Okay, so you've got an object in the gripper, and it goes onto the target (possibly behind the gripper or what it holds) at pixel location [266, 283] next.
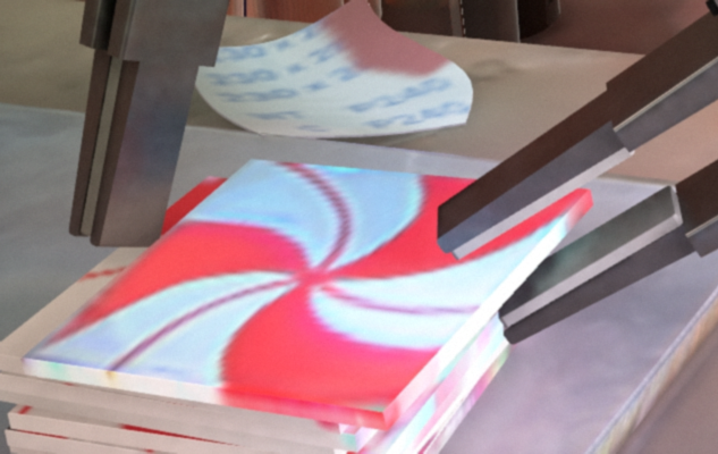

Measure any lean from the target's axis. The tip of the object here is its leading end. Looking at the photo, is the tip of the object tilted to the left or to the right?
To the right.
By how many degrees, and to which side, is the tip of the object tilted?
4° to the right
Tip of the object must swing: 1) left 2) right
1
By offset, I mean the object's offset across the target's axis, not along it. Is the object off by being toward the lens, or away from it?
Toward the lens, 26 mm.
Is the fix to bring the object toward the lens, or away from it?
Away from the lens, 26 mm.
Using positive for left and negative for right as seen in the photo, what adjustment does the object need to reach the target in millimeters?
+11 mm
